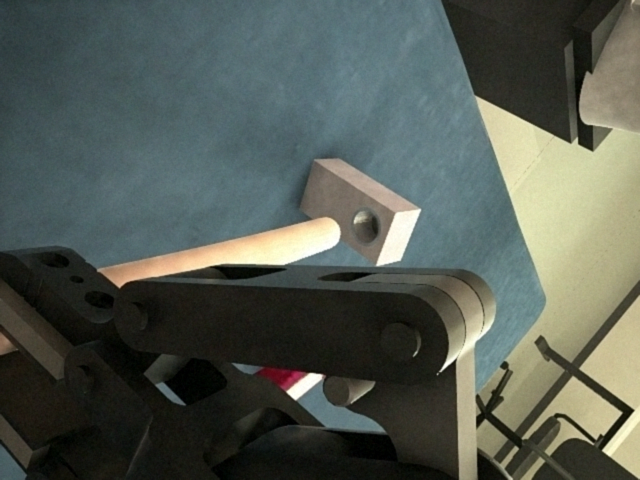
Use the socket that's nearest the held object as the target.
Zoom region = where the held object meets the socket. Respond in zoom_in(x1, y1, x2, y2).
zoom_in(210, 130, 440, 360)
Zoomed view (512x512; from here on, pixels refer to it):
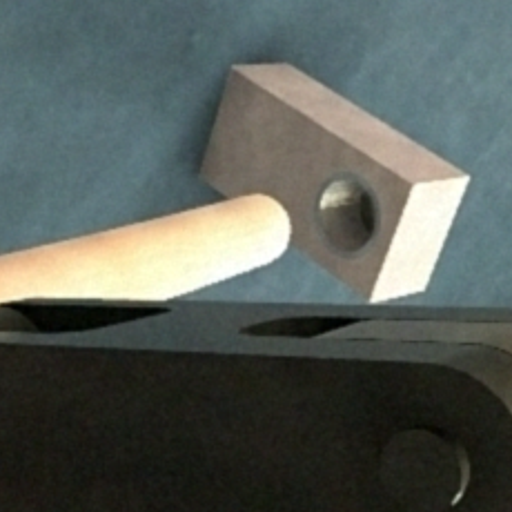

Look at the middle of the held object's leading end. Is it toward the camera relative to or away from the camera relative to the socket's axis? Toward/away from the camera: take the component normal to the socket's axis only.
toward

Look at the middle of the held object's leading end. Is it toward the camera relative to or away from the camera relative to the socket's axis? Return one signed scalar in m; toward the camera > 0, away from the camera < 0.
0.0045

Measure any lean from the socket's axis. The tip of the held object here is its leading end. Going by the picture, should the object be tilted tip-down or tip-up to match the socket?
tip-down

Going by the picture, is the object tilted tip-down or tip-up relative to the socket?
tip-up

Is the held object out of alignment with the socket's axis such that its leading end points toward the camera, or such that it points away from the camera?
away

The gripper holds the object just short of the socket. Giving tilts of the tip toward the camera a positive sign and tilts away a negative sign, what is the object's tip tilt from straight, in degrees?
-17°

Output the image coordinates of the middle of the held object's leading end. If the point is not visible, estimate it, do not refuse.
(263, 227)

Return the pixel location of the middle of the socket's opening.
(346, 215)

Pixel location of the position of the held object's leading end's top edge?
(257, 195)

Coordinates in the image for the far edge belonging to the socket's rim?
(319, 220)

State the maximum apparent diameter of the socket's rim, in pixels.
73

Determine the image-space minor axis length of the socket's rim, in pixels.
55

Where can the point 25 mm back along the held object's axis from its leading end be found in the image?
(205, 242)

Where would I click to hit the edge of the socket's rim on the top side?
(340, 179)

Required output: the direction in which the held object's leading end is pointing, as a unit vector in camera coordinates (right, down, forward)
[0.47, -0.13, 0.87]

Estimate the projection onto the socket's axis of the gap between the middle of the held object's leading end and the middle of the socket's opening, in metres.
0.0323

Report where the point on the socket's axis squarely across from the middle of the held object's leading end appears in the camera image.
(249, 231)

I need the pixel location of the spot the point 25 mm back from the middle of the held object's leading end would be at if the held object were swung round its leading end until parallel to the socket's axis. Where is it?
(176, 241)

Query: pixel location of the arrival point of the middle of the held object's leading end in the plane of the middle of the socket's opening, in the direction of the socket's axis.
(360, 211)

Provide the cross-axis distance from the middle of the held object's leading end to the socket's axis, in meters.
0.0045

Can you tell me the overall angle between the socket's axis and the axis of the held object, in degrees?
17
